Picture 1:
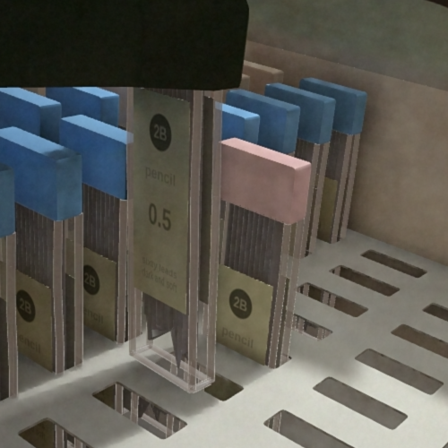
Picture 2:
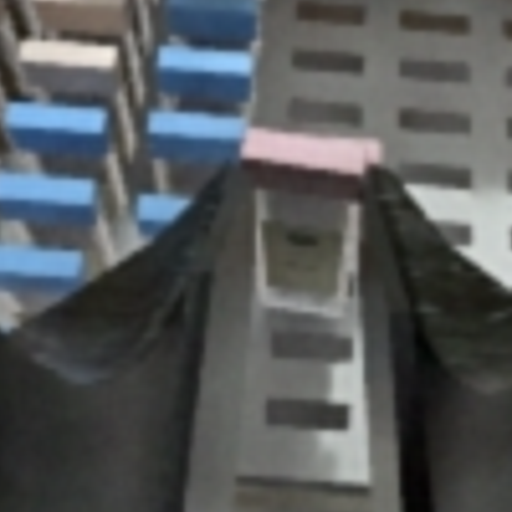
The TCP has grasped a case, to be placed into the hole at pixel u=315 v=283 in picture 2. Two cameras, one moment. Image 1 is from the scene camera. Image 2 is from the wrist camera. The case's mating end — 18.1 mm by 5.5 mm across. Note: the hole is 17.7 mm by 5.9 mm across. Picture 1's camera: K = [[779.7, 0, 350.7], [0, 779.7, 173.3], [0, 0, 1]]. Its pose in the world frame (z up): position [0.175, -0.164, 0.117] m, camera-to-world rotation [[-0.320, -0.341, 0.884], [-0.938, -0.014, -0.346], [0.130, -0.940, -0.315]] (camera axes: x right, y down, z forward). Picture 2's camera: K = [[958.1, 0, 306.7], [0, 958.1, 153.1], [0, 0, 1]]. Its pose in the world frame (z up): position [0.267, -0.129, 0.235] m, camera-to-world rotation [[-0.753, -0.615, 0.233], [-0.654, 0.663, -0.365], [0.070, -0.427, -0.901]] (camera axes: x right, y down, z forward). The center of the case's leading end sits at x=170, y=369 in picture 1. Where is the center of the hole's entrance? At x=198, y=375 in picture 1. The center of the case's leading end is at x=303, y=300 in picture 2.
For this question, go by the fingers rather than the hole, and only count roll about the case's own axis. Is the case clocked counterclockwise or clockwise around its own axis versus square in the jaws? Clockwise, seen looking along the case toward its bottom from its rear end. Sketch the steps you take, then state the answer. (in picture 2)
Across its bottom, its midline runs from x=261, y=293 to x=345, y=306
Square in the fingers, that would run from x=261, y=299 to x=345, y=300
So it's rolled about 8° clockwise
=> Clockwise
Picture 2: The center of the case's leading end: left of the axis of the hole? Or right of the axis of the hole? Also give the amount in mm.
Left, 1.6 mm
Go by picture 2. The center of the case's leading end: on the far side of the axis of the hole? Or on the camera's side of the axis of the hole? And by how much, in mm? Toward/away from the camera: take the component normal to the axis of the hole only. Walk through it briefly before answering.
Picture 2: bottom at x=303, y=300, hole at x=315, y=283
Picture 1: bottom at x=170, y=369, hole at x=198, y=375
Let g be the gap along the axis, d the offset away from picture 2's camera, and s the offset to the right in picture 2
s ≈ -1.6 mm
In picture 2 it looks -4.1 mm out along the axis: 0.31 g + 0.95 d + 0.01 s = -4.1
In picture 1 it looks 0.8 mm out along the axis: 0.83 g + 0.35 d - 0.43 s = 0.8
Solving: g = 2.3 mm, d = -5.0 mm
=> Camera's side, 5.0 mm
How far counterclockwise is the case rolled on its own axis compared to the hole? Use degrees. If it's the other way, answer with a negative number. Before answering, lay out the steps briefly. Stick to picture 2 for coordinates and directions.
Across its bottom, its midline runs from x=261, y=293 to x=345, y=306
Matched to the hole, that would run from x=261, y=297 to x=345, y=302
So it's rolled about 6° clockwise
=> -6
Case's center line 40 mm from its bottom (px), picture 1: x=173, y=152
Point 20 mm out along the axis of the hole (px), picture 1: x=206, y=276
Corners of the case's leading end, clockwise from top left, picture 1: x=126, y=355, x=151, y=345, x=215, y=383, x=191, y=396
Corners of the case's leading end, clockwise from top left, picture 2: x=264, y=281, x=347, y=294, x=343, y=319, x=259, y=305
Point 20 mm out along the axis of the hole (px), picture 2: x=323, y=252
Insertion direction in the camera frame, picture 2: [-0.07, 0.43, 0.90]
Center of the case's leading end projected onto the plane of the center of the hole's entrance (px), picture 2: x=302, y=302
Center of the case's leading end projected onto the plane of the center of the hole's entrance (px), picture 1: x=169, y=380
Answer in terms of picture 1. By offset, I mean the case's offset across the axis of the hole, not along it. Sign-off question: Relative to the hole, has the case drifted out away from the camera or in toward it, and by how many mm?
In toward the camera, 1.7 mm
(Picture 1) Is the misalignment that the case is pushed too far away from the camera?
No
